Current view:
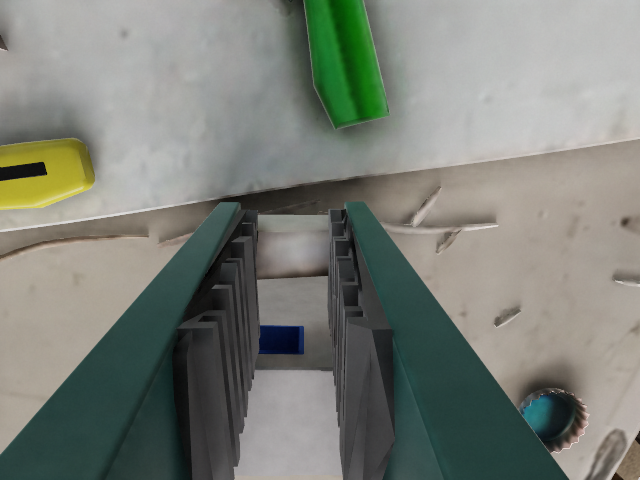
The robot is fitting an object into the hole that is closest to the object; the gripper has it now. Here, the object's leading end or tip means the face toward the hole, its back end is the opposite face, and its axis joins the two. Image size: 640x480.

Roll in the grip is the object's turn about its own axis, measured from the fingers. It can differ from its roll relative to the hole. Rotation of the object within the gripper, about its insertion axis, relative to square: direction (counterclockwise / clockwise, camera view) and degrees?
counterclockwise, 8°
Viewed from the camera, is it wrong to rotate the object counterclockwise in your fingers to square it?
Yes
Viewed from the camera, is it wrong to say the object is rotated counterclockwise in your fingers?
No
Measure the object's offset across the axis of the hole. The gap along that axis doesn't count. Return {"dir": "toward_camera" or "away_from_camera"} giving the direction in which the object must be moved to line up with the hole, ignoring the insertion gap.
{"dir": "away_from_camera"}
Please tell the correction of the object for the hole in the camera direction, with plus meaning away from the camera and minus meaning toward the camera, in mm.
+1.1 mm
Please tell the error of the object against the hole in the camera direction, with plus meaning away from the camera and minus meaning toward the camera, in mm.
-1.1 mm
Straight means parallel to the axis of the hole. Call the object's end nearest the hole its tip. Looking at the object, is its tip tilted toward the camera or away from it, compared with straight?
away
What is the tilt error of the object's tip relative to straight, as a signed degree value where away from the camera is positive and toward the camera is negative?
+8°
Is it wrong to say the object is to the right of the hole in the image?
No
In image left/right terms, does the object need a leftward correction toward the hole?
Yes
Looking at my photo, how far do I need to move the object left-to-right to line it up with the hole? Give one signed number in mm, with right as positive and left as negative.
-8.5 mm
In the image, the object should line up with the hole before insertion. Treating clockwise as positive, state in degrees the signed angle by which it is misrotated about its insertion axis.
-8°
